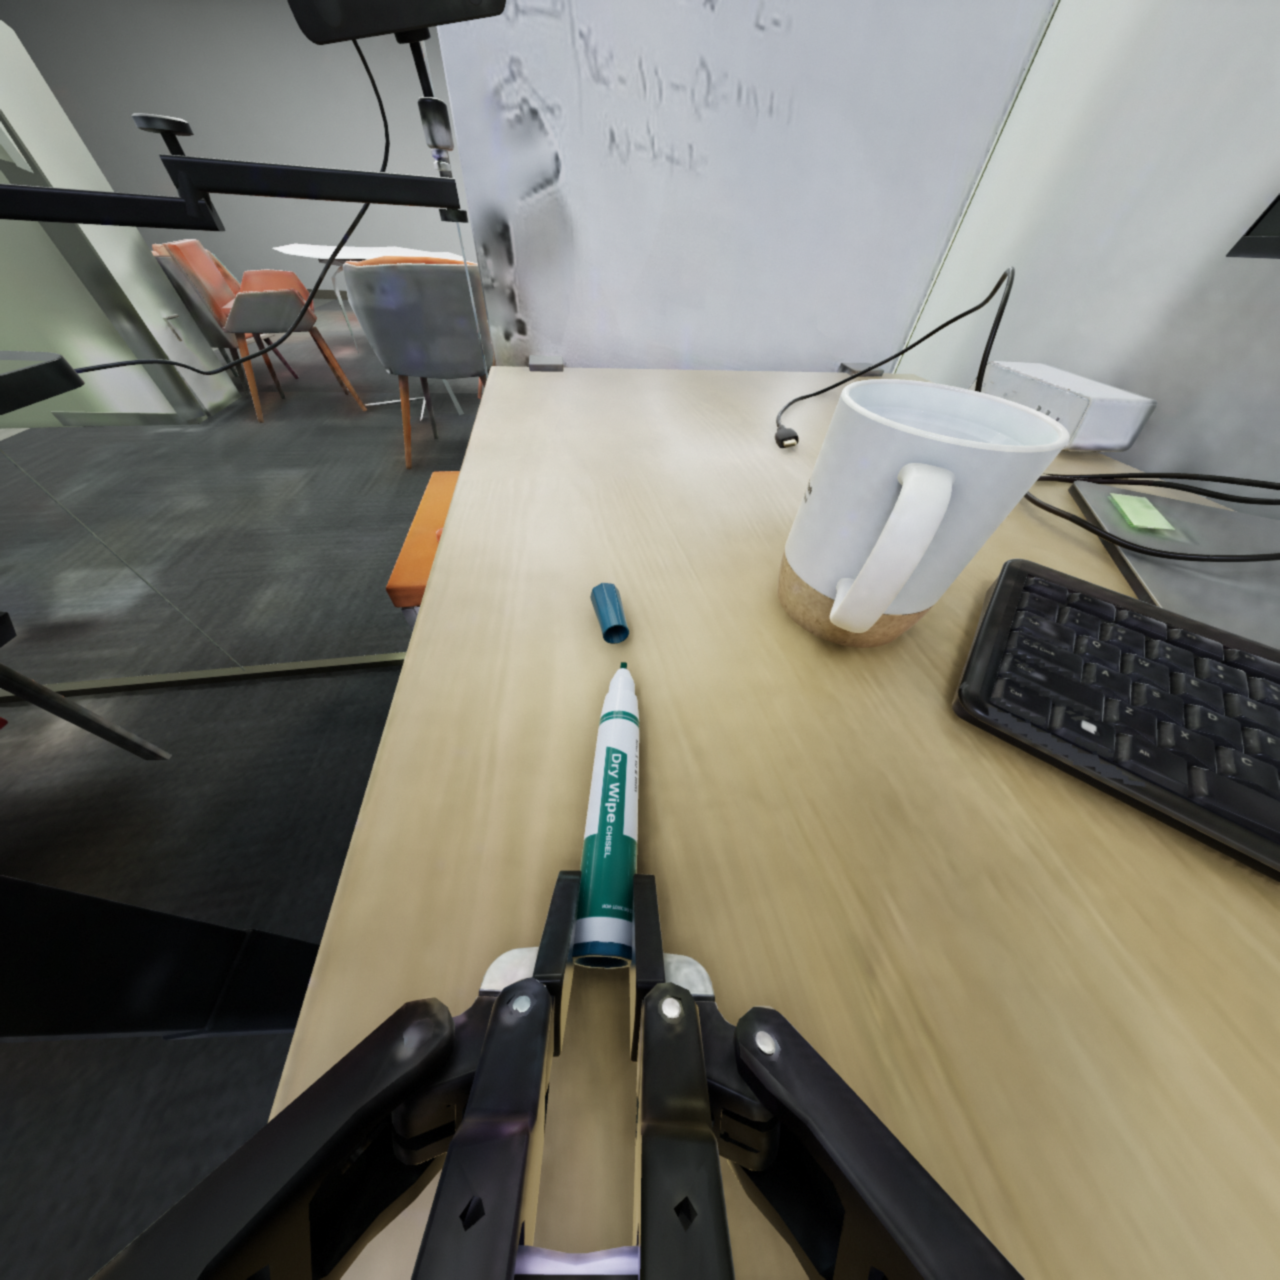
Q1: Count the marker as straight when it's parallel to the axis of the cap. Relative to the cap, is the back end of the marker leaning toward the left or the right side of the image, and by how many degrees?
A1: Toward the left side, 14 degrees
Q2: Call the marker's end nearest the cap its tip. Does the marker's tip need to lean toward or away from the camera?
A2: It needs to lean toward the camera.
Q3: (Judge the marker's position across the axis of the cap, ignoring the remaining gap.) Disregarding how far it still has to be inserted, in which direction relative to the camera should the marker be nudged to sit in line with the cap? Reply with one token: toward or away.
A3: toward
